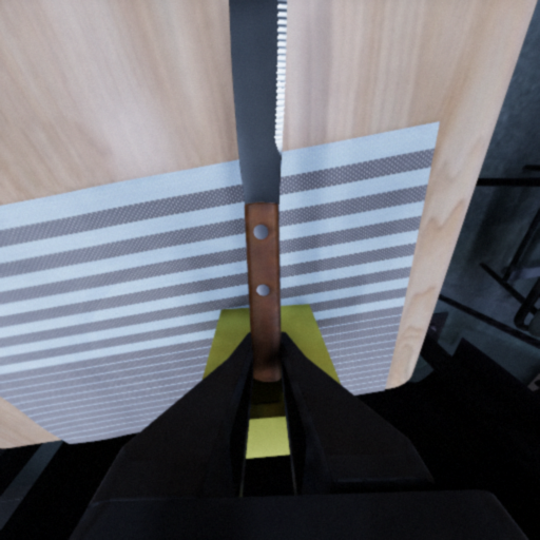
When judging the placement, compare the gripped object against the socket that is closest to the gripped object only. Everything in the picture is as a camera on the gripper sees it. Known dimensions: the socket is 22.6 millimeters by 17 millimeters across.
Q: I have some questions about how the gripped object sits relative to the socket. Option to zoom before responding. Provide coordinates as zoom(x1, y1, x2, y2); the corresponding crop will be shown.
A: zoom(180, 300, 310, 430)
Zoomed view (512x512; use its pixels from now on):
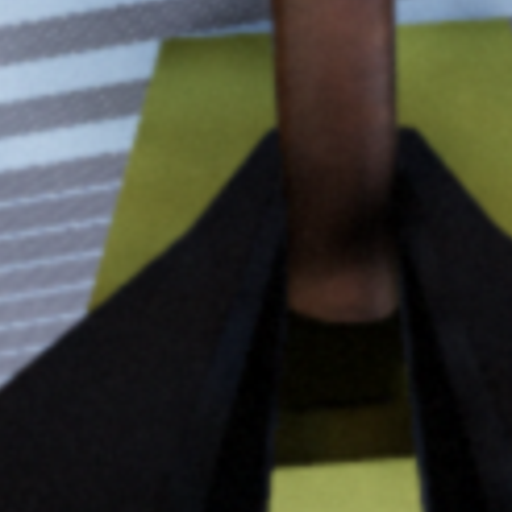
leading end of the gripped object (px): (342, 294)
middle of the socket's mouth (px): (336, 346)
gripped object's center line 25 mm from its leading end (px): (338, 172)
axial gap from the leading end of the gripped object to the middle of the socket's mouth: 2.5 mm
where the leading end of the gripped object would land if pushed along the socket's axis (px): (343, 304)
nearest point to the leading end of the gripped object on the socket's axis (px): (335, 336)
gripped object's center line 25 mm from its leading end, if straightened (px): (335, 183)
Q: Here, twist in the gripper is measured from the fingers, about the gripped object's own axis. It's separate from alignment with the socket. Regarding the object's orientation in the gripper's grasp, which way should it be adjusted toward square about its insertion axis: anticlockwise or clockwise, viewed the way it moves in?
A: Anticlockwise
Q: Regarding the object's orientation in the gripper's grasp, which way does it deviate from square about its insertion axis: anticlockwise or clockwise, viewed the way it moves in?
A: Clockwise
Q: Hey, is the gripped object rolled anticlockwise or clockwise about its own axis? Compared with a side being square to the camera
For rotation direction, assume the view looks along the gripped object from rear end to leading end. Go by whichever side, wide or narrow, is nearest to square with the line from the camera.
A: clockwise
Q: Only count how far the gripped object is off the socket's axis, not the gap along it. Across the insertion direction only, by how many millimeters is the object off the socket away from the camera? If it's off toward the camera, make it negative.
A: +6.3 mm
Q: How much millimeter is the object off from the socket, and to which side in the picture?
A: 1.5 mm to the right
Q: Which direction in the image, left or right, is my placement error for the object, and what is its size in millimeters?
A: Right, 1.5 mm
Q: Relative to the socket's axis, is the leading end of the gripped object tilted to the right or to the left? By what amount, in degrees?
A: 1 degree left
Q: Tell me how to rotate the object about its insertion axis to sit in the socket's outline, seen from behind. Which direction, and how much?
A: Counterclockwise, 9 degrees
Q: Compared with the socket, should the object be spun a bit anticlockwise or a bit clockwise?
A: anticlockwise
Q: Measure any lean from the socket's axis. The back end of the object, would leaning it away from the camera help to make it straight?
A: No
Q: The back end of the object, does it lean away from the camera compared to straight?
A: Yes
